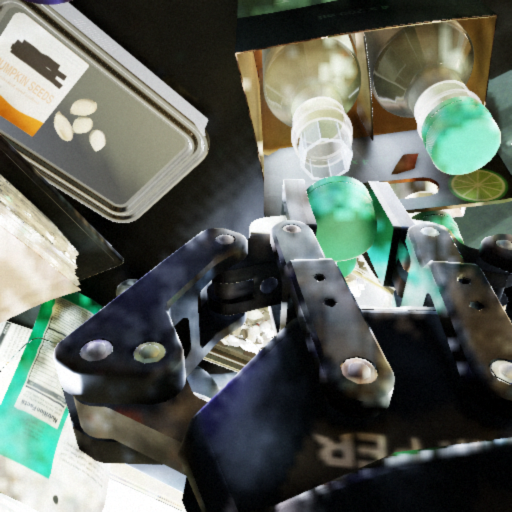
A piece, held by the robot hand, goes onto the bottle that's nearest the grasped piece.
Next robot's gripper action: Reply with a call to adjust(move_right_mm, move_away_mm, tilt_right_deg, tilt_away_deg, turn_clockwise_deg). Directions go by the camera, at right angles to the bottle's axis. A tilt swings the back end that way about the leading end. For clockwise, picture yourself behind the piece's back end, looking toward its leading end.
adjust(0.1, -2.3, 0, -1, 0)
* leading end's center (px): (334, 203)
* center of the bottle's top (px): (326, 160)
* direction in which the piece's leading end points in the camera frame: [0.00, -0.72, 0.69]
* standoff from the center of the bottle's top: 24.0 mm
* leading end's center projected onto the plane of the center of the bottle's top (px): (327, 165)
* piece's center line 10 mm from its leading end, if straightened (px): (338, 221)
